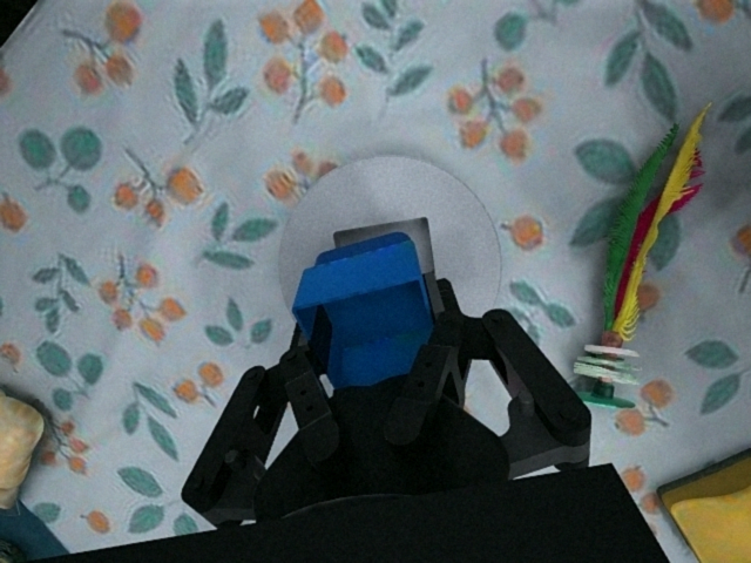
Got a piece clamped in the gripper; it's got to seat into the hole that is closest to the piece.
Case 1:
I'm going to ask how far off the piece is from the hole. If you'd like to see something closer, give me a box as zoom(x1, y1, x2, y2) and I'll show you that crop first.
zoom(220, 160, 470, 410)
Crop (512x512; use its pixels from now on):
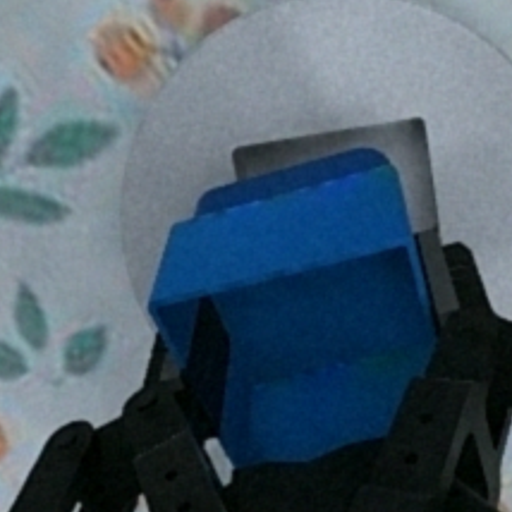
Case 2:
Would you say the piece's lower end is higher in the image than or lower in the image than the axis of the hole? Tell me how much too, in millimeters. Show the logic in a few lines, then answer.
Leading end at (314, 252), hole at (341, 229)
Gap along the axis ≈ 14.6 mm
Pushed straight in, it lands at (318, 243)
Its miss has a component of 14.8 px down in the image
Scale that way ≈ 3.09 px/mm
Offset = 14.8 / 3.09 = 4.8 mm
So: 4.8 mm lower
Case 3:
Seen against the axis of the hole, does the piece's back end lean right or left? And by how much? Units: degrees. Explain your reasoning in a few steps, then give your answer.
Leading end at (314, 252)
50 mm back along its center line: (316, 362)
If it were straight, that would be at (292, 292)
The difference has a component of 21.3 px right
At about 4.18 px/mm, that's 21.3 / 4.18 = 5.1 mm
Its back end leans asin(5.1 / 50) = 6° that way, so its leading end points left
So: 6° right
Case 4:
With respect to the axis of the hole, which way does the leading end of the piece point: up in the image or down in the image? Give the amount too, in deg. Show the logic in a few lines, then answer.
Leading end at (314, 252)
50 mm back along its center line: (316, 362)
If it were straight, that would be at (292, 292)
The difference has a component of 75.0 px down in the image
At about 4.05 px/mm, that's 75.0 / 4.05 = 18.5 mm
Its back end leans asin(18.5 / 50) = 22° that way, so its leading end points up in the image
So: 22° up
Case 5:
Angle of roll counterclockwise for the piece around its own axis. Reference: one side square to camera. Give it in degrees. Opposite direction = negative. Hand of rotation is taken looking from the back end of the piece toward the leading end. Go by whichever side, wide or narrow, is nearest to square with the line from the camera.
16
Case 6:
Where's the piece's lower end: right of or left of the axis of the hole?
Left
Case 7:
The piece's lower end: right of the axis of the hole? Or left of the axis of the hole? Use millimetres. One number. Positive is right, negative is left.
-7.3
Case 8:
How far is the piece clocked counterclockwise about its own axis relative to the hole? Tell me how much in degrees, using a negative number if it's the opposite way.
6
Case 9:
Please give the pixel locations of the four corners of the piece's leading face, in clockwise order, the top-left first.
(186, 195), (384, 139), (429, 303), (254, 346)
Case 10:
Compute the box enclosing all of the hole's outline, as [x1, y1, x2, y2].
[230, 115, 451, 333]
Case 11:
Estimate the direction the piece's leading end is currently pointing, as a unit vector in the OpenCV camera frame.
[-0.02, -0.53, 0.85]
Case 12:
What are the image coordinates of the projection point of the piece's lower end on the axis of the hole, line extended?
(338, 236)
